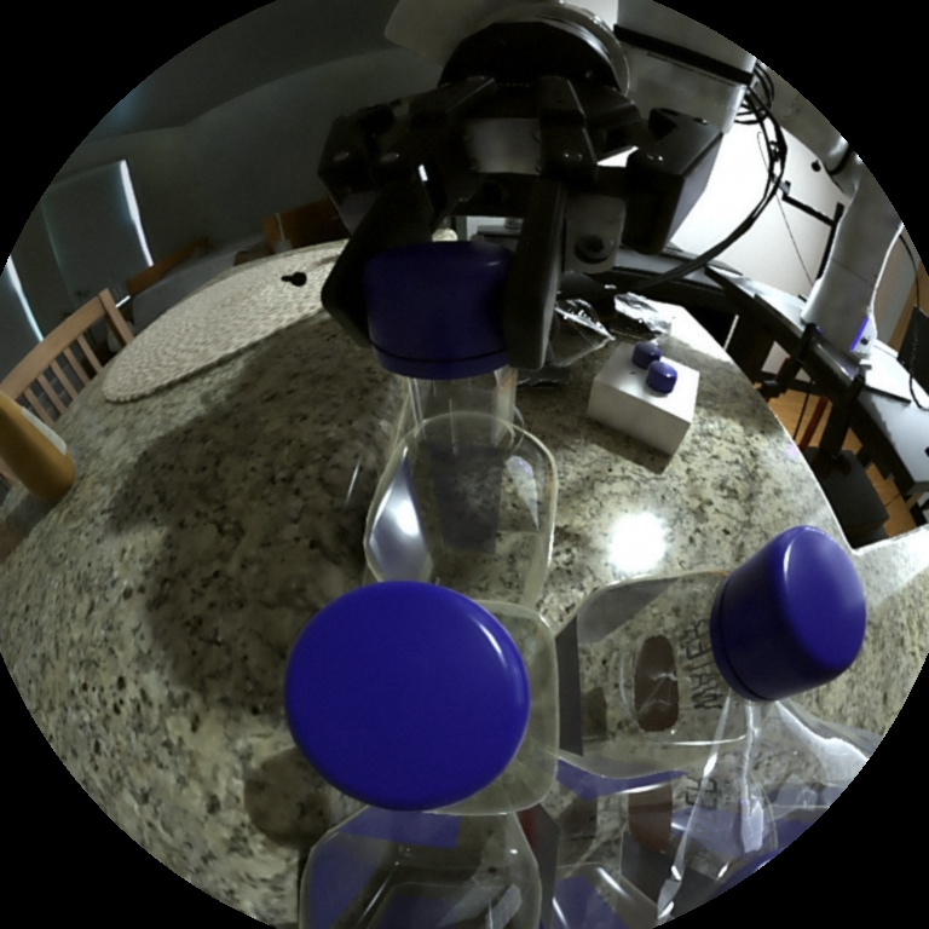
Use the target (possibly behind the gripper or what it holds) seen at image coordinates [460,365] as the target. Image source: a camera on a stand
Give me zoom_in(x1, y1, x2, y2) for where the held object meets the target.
zoom_in(350, 200, 650, 500)
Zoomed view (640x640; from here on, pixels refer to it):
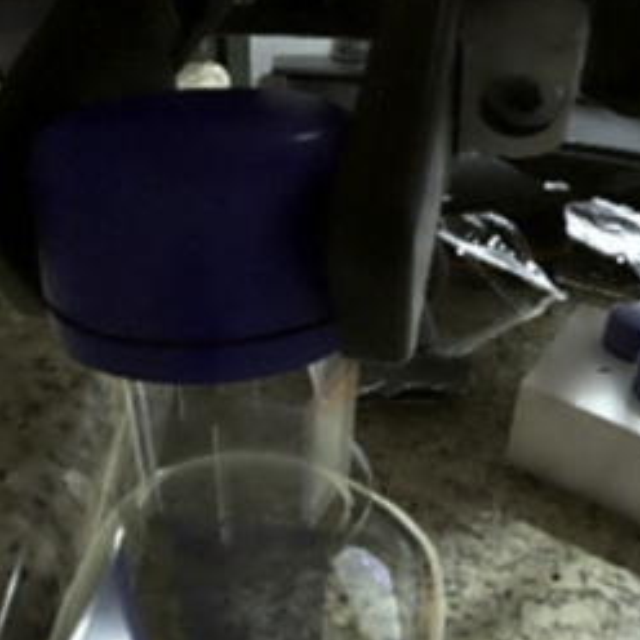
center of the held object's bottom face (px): (207, 305)
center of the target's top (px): (236, 354)
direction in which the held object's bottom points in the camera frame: [0.02, 0.70, 0.71]
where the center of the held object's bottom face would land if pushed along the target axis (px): (212, 365)
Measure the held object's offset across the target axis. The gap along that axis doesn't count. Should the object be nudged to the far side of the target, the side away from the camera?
Yes
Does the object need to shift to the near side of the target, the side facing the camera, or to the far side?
far
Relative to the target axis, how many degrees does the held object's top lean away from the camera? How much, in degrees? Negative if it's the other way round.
3.1
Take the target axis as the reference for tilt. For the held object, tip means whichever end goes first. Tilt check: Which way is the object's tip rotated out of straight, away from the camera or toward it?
The tip is rotated 3.1° toward the camera.
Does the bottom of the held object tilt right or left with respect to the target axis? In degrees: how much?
left, 0.9 degrees
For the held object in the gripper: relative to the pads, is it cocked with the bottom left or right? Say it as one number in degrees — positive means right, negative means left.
0.3
